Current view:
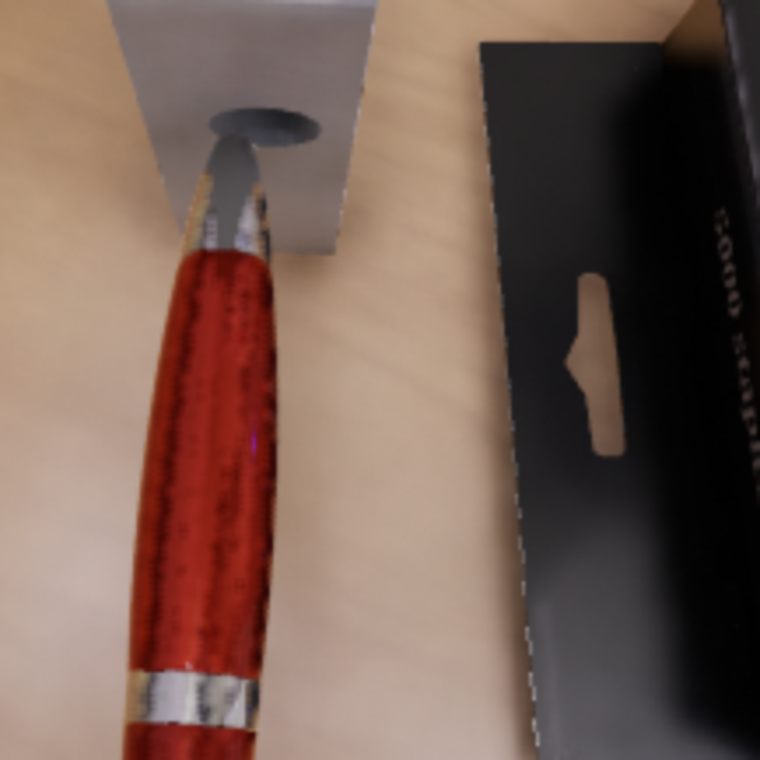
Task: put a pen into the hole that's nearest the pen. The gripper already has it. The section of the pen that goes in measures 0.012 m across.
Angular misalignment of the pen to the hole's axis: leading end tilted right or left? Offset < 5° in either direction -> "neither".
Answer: neither

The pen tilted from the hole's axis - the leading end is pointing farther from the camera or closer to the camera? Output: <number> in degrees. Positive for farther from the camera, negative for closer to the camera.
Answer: 9

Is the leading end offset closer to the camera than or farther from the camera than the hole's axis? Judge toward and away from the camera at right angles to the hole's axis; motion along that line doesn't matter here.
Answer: Closer

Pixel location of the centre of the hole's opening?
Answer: [264, 127]

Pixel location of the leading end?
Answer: [234, 139]

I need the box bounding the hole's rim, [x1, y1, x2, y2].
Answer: [208, 107, 321, 146]

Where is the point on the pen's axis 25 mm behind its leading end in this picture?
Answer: [218, 361]

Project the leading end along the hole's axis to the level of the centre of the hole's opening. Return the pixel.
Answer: [236, 116]

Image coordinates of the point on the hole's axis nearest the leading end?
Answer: [263, 150]
